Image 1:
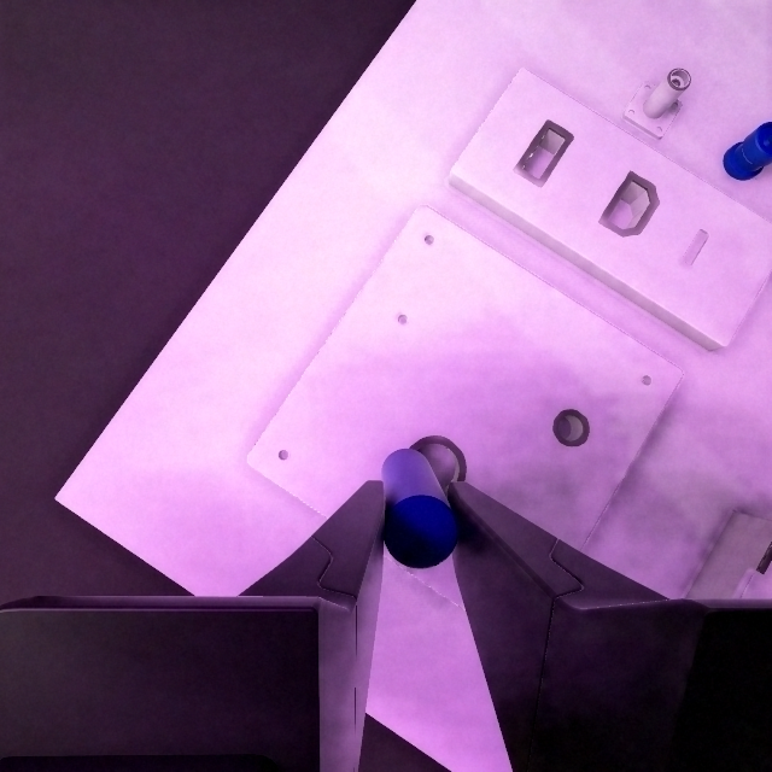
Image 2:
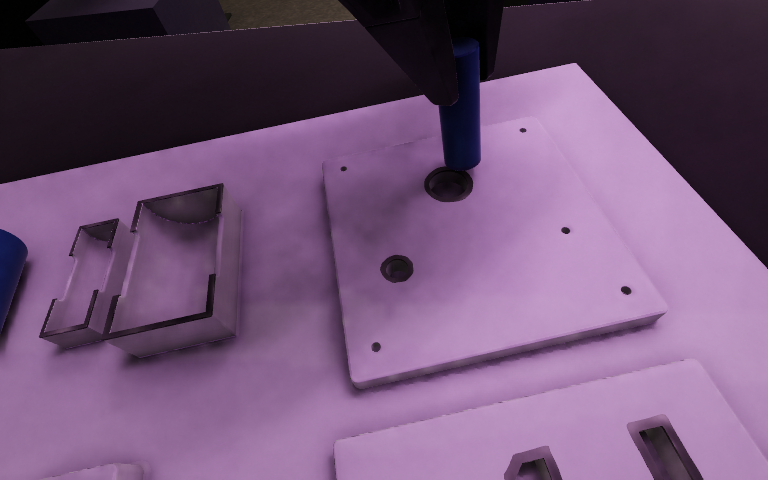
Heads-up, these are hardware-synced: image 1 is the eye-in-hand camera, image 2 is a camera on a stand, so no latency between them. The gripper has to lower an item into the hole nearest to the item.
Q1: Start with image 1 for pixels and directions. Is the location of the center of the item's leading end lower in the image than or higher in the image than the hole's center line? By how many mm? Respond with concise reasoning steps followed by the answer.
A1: Leading end at (406,472), hole at (434,469)
Gap along the axis ≈ 6.6 mm
Pushed straight in, it lands at (404,470)
Its miss has a component of 1.5 px toward the bottom of the picture
Scale that way ≈ 3.01 px/mm
Offset = 1.5 / 3.01 = 0.5 mm
=> 0.5 mm lower

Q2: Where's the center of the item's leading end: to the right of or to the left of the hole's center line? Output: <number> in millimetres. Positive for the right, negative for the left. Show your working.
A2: Leading end at (406,472), hole at (434,469)
Gap along the axis ≈ 6.6 mm
Pushed straight in, it lands at (404,470)
Its miss has a component of 29.9 px to the left
Scale that way ≈ 2.97 px/mm
Offset = 29.9 / 2.97 = 10.1 mm
=> -10.1

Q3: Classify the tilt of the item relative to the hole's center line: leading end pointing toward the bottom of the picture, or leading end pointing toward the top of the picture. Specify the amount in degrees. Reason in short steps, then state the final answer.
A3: Leading end at (406,472)
30 mm back along its center line: (413,503)
If it were straight, that would be at (414,484)
The difference has a component of 18.7 px toward the bottom of the picture
At about 4.01 px/mm, that's 18.7 / 4.01 = 4.7 mm
Its rear end leans asin(4.7 / 30) = 9° that way, so its leading end points toward the top of the picture
=> 9° up
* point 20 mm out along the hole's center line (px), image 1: (443,475)
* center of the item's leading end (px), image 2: (462,160)
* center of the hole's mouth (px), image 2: (448,183)
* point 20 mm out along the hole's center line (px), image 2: (450,149)
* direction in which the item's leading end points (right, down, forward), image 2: [0.21, 0.65, 0.73]
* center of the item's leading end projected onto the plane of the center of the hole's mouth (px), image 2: (461,170)

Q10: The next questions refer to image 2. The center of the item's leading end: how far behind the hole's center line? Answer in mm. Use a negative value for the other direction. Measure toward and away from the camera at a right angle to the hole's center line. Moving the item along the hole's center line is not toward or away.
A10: 8.4

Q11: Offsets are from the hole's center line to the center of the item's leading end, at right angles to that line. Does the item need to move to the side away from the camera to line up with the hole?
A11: No

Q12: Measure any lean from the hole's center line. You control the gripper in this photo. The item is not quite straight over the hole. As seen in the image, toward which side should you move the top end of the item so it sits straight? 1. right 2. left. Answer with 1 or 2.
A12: 1

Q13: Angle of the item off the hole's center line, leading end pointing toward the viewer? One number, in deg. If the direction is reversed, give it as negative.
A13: 6

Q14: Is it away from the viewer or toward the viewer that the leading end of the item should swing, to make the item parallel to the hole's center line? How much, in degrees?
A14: 6° away
